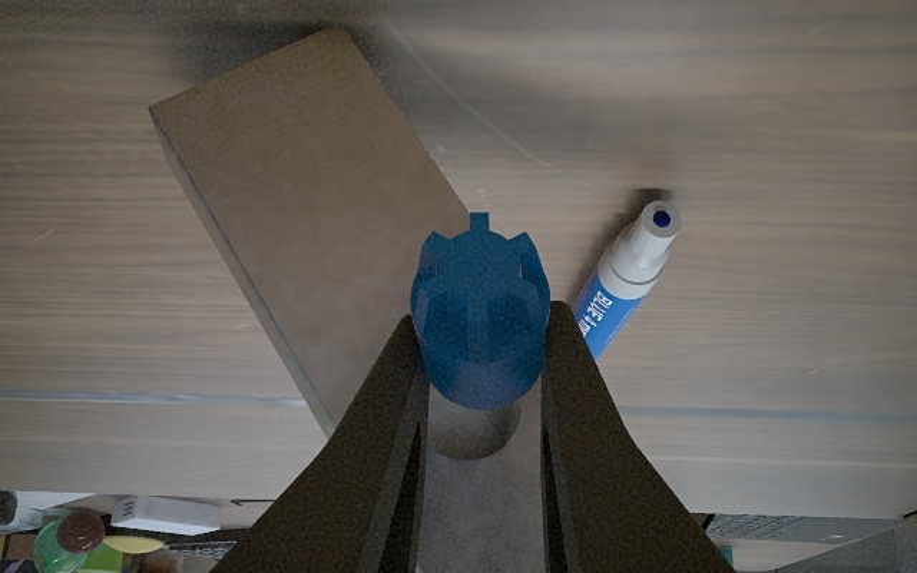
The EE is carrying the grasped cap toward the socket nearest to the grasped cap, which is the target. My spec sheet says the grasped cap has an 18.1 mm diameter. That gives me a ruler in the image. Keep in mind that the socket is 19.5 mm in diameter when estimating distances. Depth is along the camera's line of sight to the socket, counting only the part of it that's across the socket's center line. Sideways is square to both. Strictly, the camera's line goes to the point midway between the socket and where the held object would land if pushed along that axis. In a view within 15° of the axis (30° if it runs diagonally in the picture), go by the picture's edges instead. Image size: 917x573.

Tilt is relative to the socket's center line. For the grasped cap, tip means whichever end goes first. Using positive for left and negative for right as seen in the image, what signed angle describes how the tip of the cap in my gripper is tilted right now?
-9°
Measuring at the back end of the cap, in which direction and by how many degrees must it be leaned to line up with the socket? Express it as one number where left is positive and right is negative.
-9°
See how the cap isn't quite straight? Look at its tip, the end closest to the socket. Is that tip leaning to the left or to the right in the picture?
Right
